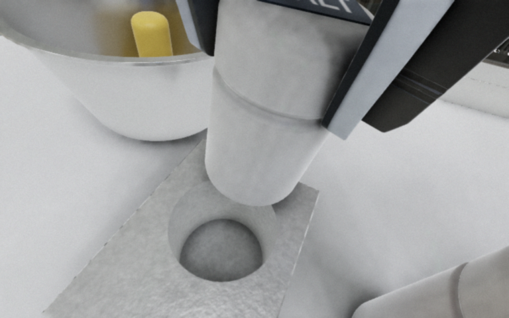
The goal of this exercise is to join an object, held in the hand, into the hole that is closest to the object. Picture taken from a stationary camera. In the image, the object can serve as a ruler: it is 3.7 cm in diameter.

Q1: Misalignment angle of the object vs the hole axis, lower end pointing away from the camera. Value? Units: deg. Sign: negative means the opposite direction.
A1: 1.4
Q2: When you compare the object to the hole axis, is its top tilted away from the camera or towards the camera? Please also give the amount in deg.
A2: Towards, 1.4°
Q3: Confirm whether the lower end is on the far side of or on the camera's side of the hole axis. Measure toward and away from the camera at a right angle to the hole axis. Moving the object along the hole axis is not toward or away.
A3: Far side
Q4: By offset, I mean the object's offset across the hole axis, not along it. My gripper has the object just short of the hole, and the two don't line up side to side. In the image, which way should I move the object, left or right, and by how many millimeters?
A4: Left, 7.2 mm
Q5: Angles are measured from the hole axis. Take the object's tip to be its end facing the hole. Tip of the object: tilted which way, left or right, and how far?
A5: 5.3° to the left
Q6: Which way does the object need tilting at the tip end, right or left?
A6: Right
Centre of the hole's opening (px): (224, 222)
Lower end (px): (251, 166)
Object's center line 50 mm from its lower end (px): (294, 45)
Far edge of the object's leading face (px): (255, 134)
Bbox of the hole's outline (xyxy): [167, 178, 277, 281]
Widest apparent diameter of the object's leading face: 91 px
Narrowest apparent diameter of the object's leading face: 72 px
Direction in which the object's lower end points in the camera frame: [-0.21, 0.60, 0.77]
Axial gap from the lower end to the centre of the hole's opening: 6.2 mm
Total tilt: 5.5°
